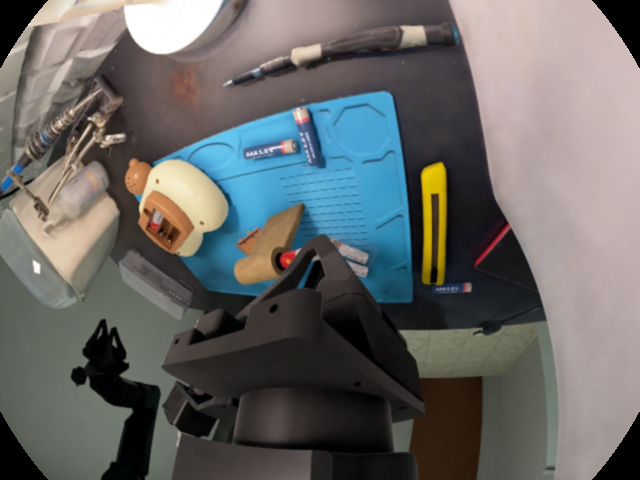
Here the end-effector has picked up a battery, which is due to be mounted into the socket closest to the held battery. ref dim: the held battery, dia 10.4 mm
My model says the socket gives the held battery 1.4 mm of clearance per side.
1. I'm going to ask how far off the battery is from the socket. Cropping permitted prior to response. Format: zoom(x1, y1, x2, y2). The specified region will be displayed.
zoom(230, 210, 330, 310)
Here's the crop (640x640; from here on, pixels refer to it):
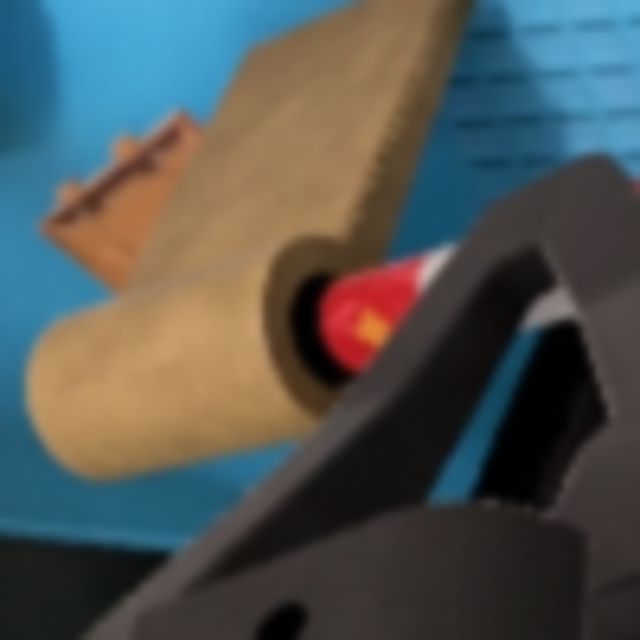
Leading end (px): (344, 328)
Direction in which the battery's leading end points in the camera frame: [-0.81, 0.26, 0.53]
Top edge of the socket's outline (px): (316, 272)
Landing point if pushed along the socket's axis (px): (342, 329)
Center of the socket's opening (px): (332, 330)
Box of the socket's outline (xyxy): [289, 271, 373, 389]
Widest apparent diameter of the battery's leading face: 92 px
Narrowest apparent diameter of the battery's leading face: 60 px
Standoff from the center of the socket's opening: 0.2 mm
